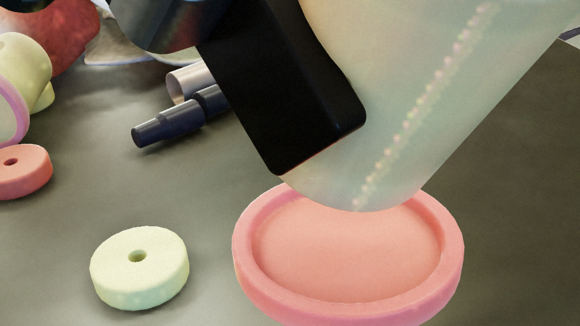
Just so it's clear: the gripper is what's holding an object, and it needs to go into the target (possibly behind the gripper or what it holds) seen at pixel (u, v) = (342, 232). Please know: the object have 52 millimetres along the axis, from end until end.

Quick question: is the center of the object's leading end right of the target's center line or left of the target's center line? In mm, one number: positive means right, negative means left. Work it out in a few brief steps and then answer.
Bottom at (342, 141), target at (342, 232)
Gap along the axis ≈ 25.4 mm
Pushed straight in, it lands at (341, 232)
Its miss has a component of 1.1 px left
Scale that way ≈ 4.25 px/mm
Offset = 1.1 / 4.25 = 0.3 mm
Answer: -0.3
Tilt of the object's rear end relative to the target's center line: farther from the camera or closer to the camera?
Closer
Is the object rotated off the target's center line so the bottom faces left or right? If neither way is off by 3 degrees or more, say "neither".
Left
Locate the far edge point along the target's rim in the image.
(343, 179)
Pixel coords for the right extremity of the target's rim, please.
(444, 235)
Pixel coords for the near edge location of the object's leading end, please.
(333, 210)
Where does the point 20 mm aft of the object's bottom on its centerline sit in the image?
(376, 70)
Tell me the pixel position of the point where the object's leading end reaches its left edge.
(257, 124)
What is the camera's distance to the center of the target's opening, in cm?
14.0 cm
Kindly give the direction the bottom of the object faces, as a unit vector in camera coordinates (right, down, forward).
[-0.13, 0.57, 0.82]
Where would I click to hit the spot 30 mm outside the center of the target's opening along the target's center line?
(344, 122)
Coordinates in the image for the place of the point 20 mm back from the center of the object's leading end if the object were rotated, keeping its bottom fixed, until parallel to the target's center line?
(343, 52)
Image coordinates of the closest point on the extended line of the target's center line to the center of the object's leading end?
(344, 141)
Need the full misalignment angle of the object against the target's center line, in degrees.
24
